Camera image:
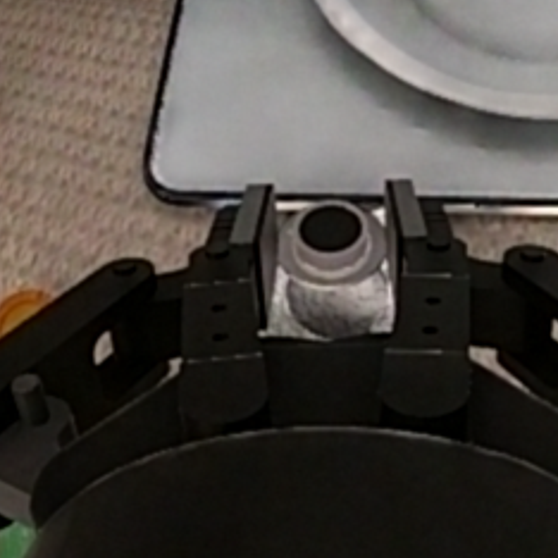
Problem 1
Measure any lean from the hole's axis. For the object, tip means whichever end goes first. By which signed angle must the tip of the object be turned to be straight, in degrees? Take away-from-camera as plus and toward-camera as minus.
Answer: +17°
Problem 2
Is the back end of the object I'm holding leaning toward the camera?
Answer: No.
